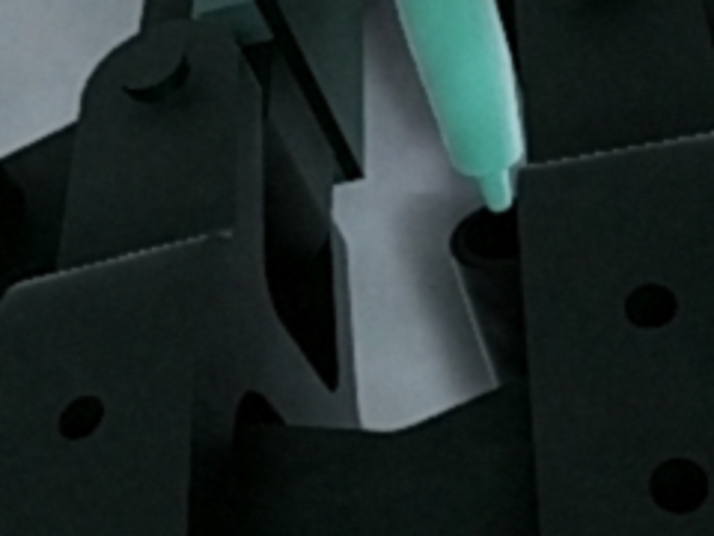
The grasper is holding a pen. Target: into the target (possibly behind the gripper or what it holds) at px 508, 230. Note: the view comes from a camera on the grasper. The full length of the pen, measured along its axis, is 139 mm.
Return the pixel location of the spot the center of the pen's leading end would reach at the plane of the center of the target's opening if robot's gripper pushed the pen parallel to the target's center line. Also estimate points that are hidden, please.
(504, 223)
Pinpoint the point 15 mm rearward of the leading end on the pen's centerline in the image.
(476, 108)
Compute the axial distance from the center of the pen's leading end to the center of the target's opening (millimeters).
2.4
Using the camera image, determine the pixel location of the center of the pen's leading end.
(500, 207)
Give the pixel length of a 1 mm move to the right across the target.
7.7
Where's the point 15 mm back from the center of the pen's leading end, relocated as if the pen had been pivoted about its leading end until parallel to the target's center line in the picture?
(475, 108)
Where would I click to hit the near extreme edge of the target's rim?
(515, 256)
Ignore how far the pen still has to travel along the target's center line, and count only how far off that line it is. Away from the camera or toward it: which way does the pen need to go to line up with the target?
toward
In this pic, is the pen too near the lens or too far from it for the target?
Too far
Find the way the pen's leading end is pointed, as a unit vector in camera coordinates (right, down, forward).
[0.21, 0.81, 0.55]
